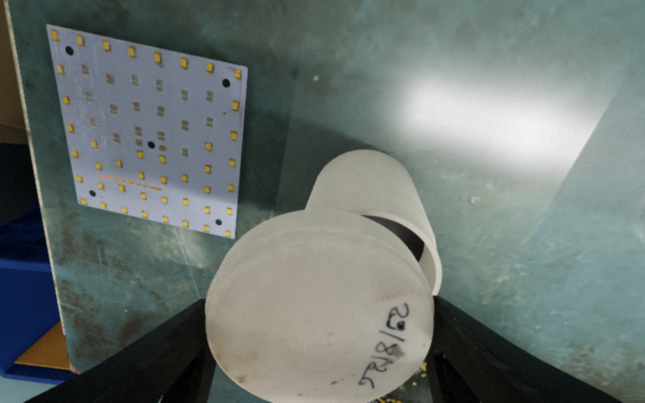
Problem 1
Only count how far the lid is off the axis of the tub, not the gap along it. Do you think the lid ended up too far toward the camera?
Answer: Yes
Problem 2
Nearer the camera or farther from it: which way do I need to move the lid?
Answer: Farther from it.
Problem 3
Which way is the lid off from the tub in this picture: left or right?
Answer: left
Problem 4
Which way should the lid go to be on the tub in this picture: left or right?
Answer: right
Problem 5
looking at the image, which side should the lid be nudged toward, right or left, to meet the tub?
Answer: right
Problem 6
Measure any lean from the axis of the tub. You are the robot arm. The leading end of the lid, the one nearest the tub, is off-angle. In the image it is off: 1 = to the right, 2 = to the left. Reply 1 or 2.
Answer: 2
